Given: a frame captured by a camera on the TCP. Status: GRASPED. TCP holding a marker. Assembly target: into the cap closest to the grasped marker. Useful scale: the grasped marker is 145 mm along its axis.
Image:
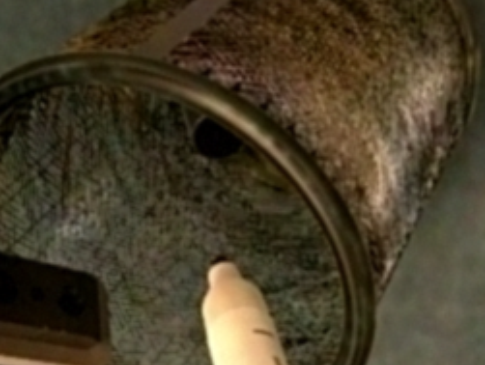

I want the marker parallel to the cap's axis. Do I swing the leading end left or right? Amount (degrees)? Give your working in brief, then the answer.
Leading end at (218, 258)
30 mm back along its center line: (244, 345)
If it were straight, that would be at (242, 348)
The difference has a component of 2.8 px right
At about 5.04 px/mm, that's 2.8 / 5.04 = 0.6 mm
Its rear end leans asin(0.6 / 30) = 1° that way, so its leading end points left
So: right, 1°
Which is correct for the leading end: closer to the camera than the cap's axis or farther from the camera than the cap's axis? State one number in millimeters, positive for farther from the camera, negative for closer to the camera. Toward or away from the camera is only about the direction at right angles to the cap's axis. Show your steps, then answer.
Leading end at (218, 258), cap at (220, 135)
Gap along the axis ≈ 34.2 mm
Pushed straight in, it lands at (197, 176)
Its miss has a component of 32.6 px farther from the camera
Scale that way ≈ 3.43 px/mm
Offset = 32.6 / 3.43 = 9.5 mm
So: 9.5
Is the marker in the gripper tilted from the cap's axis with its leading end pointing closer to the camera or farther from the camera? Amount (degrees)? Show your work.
Leading end at (218, 258)
30 mm back along its center line: (244, 345)
If it were straight, that would be at (242, 348)
The difference has a component of 2.2 px closer to the camera
At about 3.71 px/mm, that's 2.2 / 3.71 = 0.6 mm
Its rear end leans asin(0.6 / 30) = 1° that way, so its leading end points farther from the camera
So: farther, 1°
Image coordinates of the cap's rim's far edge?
(226, 157)
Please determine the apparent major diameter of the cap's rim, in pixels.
53 px
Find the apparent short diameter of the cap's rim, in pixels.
45 px
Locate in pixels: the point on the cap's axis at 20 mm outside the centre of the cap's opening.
(234, 179)
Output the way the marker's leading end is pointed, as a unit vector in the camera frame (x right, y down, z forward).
[-0.19, -0.54, 0.82]
